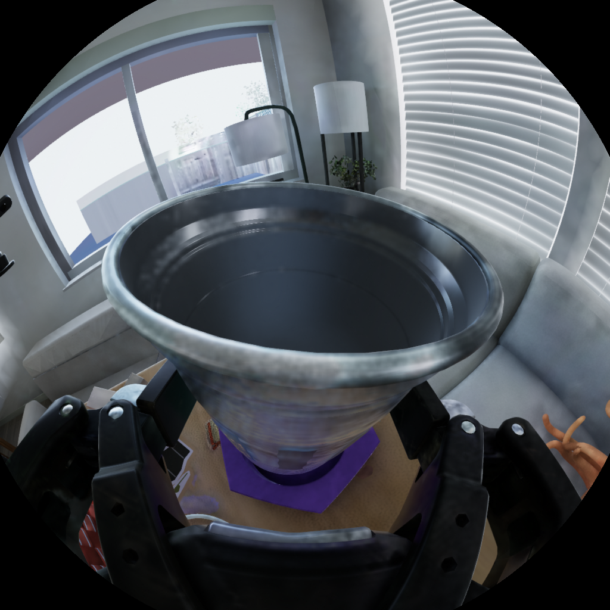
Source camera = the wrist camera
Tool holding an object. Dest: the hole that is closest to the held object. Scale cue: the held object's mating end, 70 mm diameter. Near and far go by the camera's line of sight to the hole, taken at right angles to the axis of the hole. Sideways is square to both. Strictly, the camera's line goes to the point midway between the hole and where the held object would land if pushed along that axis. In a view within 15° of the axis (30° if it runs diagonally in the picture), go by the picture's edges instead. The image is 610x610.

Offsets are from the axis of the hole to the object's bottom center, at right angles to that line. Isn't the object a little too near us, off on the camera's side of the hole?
No
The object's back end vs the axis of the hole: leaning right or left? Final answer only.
Right
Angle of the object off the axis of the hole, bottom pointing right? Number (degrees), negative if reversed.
-14
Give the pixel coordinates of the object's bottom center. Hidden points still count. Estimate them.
[287, 423]
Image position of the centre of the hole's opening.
[290, 431]
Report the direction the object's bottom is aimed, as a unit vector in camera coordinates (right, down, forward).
[-0.09, 0.79, 0.61]
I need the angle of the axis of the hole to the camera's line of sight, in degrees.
19
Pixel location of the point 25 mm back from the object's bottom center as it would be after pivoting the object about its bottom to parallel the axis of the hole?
[278, 409]
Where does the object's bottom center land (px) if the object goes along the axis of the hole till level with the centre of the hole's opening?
[290, 427]
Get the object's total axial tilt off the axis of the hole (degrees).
14
